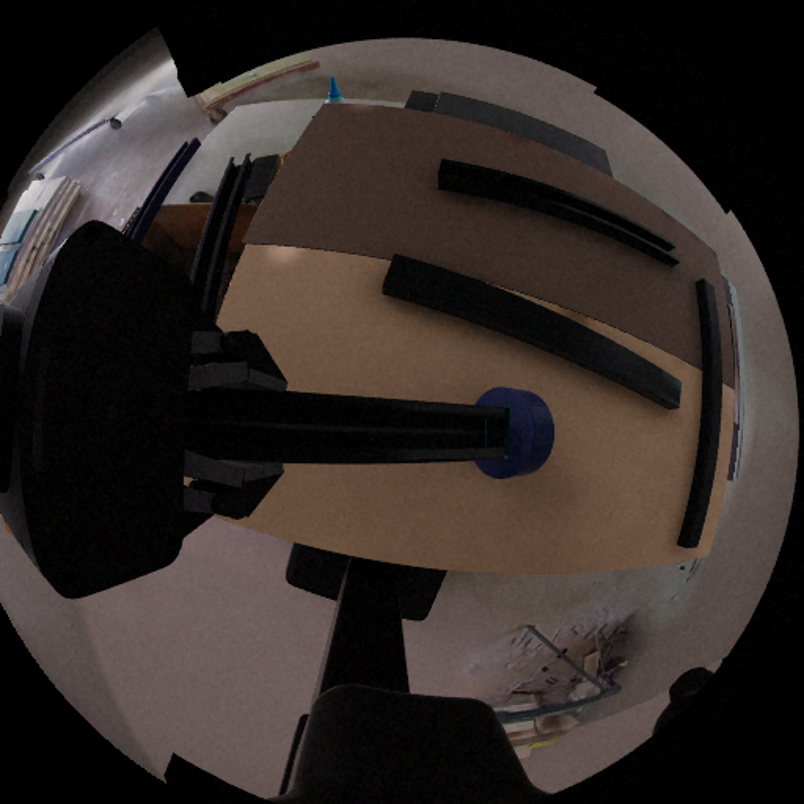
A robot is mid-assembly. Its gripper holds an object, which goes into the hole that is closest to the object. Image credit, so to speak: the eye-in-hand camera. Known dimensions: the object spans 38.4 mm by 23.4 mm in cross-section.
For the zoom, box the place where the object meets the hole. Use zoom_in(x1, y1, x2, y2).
zoom_in(260, 250, 570, 560)
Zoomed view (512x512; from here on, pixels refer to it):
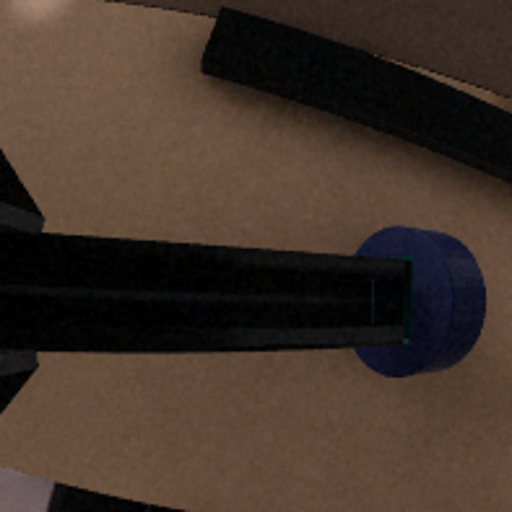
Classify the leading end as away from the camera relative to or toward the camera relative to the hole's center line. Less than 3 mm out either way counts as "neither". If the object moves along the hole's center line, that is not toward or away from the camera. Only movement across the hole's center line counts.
toward
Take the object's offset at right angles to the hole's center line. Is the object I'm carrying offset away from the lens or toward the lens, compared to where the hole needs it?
It's offset toward the lens.
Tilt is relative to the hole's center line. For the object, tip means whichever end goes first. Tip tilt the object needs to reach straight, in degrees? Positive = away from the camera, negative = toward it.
+5.3°
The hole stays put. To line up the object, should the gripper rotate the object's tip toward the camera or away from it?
Rotate the tip 5.3° away from the camera.
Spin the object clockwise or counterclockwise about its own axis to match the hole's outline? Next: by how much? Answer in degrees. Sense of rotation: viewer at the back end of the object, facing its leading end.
clockwise, 2.1 degrees
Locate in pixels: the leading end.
(386, 302)
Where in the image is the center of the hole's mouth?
(391, 301)
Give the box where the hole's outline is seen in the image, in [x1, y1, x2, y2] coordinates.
[372, 260, 412, 344]
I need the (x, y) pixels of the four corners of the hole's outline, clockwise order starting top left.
(374, 261), (412, 260), (409, 344), (372, 340)
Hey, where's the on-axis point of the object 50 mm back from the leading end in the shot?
(294, 301)
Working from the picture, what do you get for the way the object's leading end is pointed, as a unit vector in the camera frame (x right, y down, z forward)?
[0.91, 0.06, 0.42]
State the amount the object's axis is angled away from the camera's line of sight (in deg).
47.9 degrees
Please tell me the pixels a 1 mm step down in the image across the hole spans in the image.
2.1
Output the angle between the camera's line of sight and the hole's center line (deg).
42.1 degrees
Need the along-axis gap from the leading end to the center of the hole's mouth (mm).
11.9 mm
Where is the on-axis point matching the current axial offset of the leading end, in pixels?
(375, 301)
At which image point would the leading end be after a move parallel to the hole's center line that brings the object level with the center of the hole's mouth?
(403, 302)
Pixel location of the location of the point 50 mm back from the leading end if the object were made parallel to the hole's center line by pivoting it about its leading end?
(301, 301)
